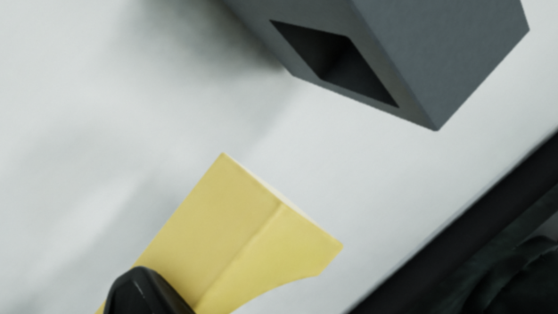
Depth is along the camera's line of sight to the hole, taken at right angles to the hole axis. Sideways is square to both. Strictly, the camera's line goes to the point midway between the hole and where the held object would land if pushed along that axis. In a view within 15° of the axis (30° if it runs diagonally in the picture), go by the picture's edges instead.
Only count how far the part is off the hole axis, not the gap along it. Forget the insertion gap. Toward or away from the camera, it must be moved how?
Away from the camera
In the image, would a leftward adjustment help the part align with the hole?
Yes
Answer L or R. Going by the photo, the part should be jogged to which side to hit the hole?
L
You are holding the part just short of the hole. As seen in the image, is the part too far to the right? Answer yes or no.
Yes
